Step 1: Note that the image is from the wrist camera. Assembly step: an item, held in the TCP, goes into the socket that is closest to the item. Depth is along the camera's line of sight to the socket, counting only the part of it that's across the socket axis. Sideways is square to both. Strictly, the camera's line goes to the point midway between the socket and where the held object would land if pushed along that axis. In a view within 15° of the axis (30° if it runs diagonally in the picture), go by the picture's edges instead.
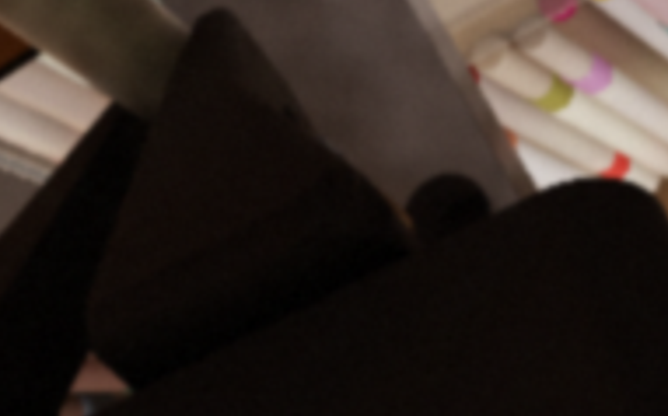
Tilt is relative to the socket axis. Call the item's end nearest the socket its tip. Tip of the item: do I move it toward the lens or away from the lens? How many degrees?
Toward the lens, 2°

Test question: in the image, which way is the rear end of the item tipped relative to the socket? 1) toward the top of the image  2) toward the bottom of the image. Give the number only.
1

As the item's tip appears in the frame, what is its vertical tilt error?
Tip tilted down

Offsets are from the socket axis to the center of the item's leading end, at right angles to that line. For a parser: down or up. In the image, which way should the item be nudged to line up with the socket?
up

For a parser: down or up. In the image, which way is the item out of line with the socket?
down
